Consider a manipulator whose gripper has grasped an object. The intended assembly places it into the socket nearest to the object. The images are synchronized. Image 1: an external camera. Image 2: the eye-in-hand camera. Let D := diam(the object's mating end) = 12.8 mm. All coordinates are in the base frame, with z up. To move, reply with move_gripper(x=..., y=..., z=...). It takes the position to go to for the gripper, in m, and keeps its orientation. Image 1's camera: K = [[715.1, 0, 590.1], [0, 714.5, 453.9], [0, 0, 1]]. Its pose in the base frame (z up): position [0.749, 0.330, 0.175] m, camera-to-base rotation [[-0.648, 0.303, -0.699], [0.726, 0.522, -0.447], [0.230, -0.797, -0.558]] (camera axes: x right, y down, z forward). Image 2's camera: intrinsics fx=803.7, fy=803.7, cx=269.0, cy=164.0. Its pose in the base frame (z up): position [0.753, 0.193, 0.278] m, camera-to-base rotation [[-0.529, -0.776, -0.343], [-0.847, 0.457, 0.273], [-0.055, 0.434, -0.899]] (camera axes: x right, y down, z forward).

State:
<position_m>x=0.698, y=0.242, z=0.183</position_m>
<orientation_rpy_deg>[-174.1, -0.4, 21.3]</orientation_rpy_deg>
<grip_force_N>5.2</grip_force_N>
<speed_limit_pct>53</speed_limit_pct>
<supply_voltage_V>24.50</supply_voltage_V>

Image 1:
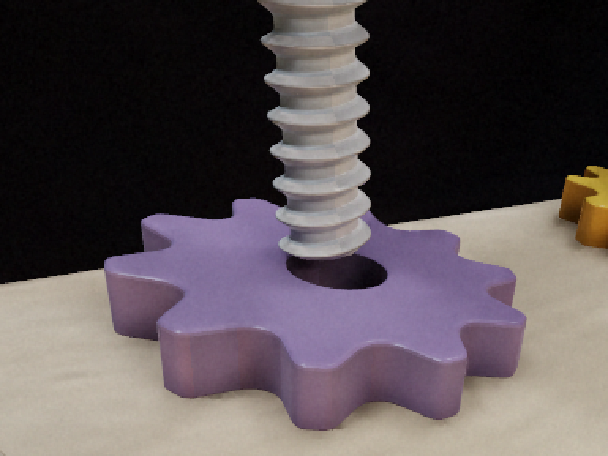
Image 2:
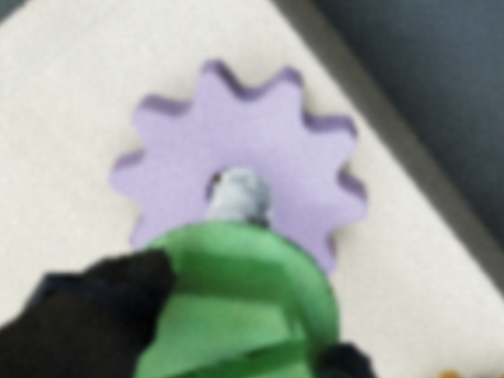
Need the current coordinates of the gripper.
x=0.698, y=0.242, z=0.183
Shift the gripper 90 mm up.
move_gripper(x=0.698, y=0.242, z=0.273)
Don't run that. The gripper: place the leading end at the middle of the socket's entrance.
move_gripper(x=0.697, y=0.244, z=0.181)
